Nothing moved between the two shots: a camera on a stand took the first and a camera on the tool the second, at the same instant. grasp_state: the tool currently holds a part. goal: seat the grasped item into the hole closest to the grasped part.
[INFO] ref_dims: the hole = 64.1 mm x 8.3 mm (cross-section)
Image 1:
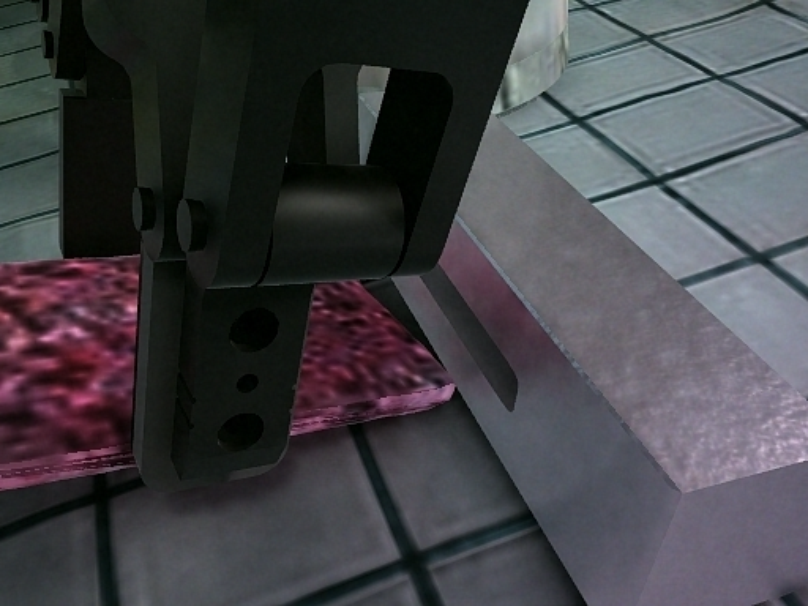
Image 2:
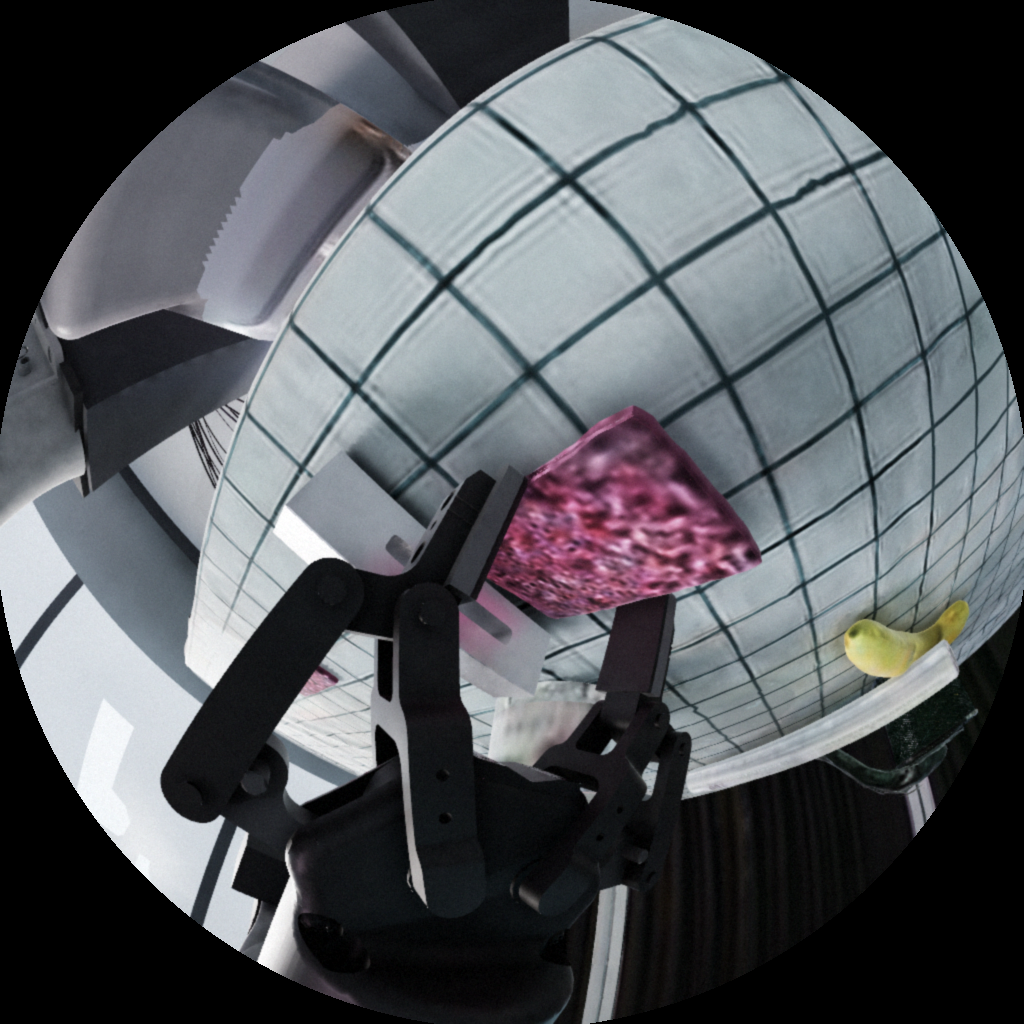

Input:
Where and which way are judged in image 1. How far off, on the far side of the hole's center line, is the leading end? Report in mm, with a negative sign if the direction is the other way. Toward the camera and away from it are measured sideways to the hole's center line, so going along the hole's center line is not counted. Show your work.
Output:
Image 1: leading end at (385, 311), hole at (439, 286)
Image 2: leading end at (501, 583), hole at (454, 594)
Let g be the gap along the axis, d the offset away from image 1's camera, and s the offset downward in image 1
s ≈ 3.2 mm
In image 1 it looks 12.2 mm out along the axis: 0.93 g + 0.36 d = 12.2
In image 2 it looks 19.9 mm out along the axis: 0.61 g + 0.77 d + 0.2 s = 19.9
Solving: g = 5.0 mm, d = 21.1 mm
So: 21.1
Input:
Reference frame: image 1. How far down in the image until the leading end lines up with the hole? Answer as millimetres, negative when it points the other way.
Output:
-3.2
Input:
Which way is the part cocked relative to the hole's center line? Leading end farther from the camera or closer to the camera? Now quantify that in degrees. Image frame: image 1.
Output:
11 degrees farther
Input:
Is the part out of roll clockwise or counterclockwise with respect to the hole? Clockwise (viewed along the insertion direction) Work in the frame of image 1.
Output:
counterclockwise
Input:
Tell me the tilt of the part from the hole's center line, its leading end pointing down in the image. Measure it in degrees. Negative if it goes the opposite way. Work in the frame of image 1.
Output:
2
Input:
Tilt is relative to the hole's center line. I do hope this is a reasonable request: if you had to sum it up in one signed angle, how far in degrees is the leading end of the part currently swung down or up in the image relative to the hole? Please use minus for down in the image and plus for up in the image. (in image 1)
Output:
-2°
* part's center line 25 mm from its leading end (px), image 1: (273, 324)
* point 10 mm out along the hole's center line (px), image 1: (389, 294)
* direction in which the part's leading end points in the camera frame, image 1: [0.87, -0.10, 0.49]
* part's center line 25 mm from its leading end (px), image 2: (539, 569)
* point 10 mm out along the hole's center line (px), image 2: (470, 589)
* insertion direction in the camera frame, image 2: [-0.69, 0.37, 0.62]
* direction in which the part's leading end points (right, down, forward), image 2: [-0.55, 0.35, 0.76]
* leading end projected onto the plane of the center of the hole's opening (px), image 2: (493, 586)
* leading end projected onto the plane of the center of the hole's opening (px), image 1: (406, 308)
